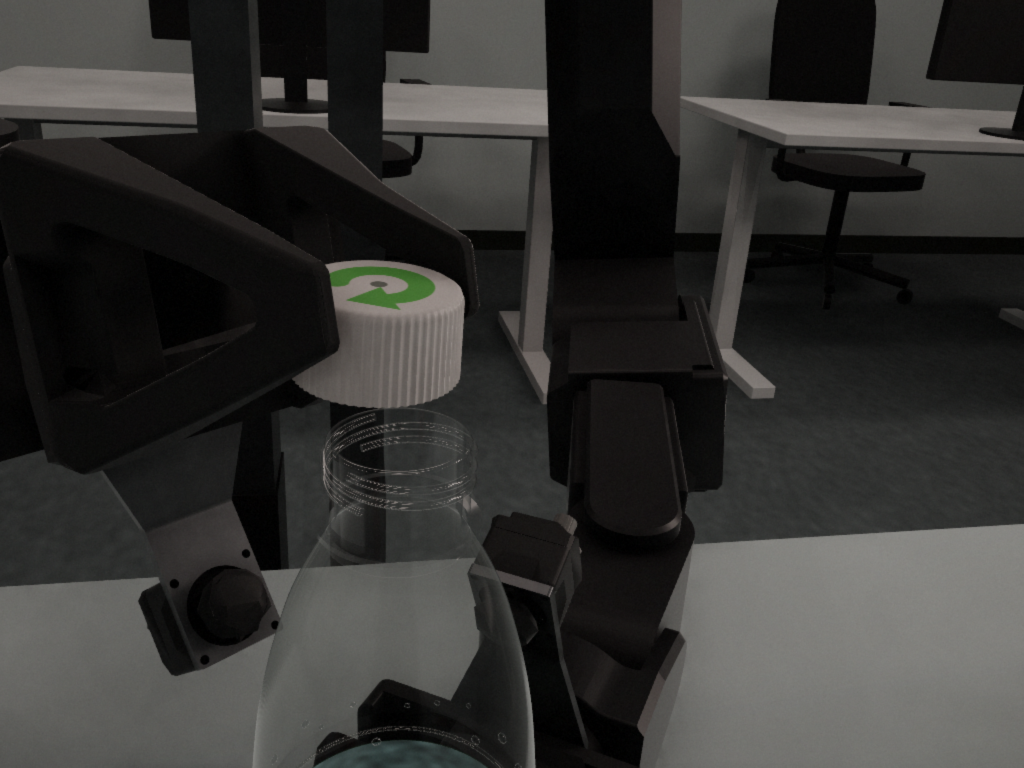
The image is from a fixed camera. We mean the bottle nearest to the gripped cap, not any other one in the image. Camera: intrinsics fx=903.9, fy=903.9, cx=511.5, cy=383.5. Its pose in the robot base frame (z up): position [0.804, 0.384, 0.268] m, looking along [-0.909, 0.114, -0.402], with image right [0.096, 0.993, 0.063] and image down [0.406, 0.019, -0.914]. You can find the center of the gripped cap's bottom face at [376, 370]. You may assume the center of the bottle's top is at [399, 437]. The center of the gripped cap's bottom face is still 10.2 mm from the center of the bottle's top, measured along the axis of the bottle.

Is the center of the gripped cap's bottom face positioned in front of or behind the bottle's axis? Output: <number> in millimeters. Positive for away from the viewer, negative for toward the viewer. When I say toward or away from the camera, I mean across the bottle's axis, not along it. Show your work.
Bottom at [376, 370], bottle at [399, 437]
Gap along the axis ≈ 10.2 mm
Pushed straight on, it lands at [375, 419]
Its miss has a component of 18.4 px away from the viewer
Scale that way ≈ 2.39 px/mm
Offset = 18.4 / 2.39 = 7.7 mm
Answer: 7.7
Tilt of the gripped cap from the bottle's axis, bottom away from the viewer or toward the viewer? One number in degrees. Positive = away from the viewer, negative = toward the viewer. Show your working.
Bottom at [376, 370]
10 mm back along its center line: [377, 320]
If it were straight, that would be at [376, 320]
The difference has a component of 0.4 px toward the viewer
At about 1.88 px/mm, that's 0.4 / 1.88 = 0.2 mm
Its tail end leans asin(0.2 / 10) = 1° that way, so its bottom points away from the viewer
Answer: 1
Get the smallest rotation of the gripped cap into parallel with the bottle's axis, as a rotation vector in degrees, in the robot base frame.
[2, -1, 0]
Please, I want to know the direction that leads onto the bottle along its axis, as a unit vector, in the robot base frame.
[0.00, 0.00, -1.00]
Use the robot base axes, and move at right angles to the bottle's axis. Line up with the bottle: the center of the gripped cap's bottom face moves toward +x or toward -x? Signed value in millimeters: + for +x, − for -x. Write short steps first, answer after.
Move to the right ≈ 4.5 mm, along [-0.02, 1.00, 0.00]
Move away from the viewer ≈ -7.7 mm, along [-1.00, -0.02, 0.00]
x: 4.5 × -0.02 + -7.7 × -1.0 = 7.6 mm
Answer: 7.6
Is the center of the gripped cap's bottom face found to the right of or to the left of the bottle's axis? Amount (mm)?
4.5 mm left
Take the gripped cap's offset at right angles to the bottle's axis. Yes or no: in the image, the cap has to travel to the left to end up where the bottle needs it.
No
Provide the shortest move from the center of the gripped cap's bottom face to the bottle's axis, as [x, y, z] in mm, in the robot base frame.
[7.6, 4.7, 0.0]
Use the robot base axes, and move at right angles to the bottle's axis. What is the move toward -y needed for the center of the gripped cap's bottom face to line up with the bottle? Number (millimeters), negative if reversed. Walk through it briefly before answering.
Move to the right ≈ 4.5 mm, along [-0.02, 1.00, 0.00]
Move away from the viewer ≈ -7.7 mm, along [-1.00, -0.02, 0.00]
y: 4.5 × 1.0 + -7.7 × -0.02 = 4.7 mm
Answer: -4.7
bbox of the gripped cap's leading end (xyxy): [289, 338, 460, 408]
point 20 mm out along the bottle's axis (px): [401, 336]
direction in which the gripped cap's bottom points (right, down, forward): [-0.09, 0.90, 0.42]
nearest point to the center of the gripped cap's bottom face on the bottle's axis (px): [400, 387]
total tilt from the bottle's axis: 2 degrees
